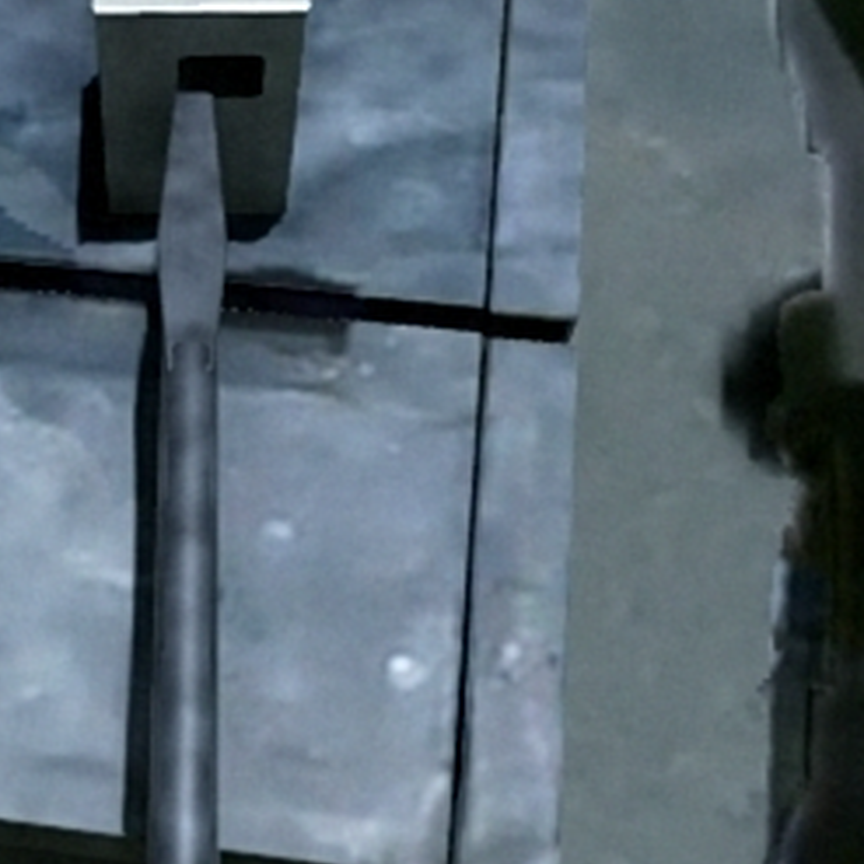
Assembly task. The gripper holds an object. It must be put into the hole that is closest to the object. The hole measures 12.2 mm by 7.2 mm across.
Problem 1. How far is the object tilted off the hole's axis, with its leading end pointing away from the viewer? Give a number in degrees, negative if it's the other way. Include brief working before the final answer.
If it were straight, the object would be seen about 44° from end-on
It's seen about 37° from end-on
Its tail end leans 44 - 37 = 7° toward the viewer, so its leading end points away from the viewer
Answer: 7

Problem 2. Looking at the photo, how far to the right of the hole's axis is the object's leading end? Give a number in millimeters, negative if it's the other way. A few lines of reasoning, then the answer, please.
Leading end at x=193, y=94, hole at x=220, y=76
Gap along the axis ≈ 3.3 mm
Pushed straight in, it lands at x=193, y=77
Its miss has a component of 26.5 px to the left
Scale that way ≈ 7.2 px/mm
Offset = 26.5 / 7.2 = 3.7 mm
Answer: -3.7

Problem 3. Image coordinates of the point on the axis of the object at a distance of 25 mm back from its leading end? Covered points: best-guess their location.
x=191, y=223

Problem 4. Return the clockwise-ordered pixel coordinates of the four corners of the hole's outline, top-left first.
x=176, y=56, x=265, y=54, x=262, y=97, x=176, y=98

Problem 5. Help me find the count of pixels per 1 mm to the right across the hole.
7.2

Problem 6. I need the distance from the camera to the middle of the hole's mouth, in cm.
20.0 cm

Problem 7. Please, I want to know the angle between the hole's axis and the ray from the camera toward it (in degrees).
43

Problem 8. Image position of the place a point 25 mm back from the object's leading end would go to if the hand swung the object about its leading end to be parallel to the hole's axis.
x=190, y=240

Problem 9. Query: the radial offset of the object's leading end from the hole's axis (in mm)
3.7
